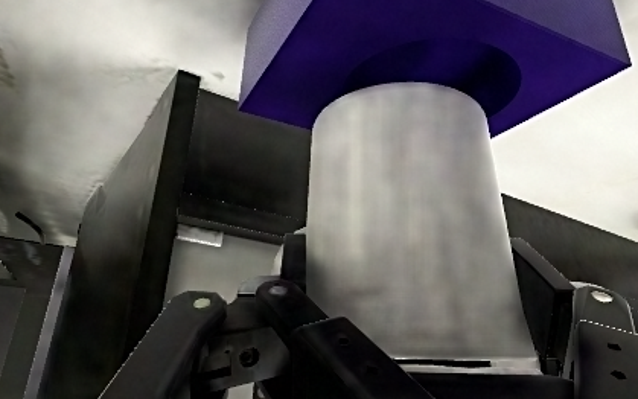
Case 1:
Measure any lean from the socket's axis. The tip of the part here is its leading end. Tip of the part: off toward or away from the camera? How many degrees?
Toward, 2°
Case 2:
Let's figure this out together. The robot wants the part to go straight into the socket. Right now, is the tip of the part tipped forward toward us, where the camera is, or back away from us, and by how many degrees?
Forward toward us, 2 degrees.
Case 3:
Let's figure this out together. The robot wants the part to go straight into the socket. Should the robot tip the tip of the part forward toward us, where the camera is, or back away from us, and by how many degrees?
Back away from us, 2 degrees.
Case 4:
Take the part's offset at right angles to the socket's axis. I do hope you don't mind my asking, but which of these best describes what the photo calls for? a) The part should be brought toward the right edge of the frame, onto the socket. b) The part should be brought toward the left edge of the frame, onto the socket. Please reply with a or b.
a
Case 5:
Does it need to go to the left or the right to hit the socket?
right
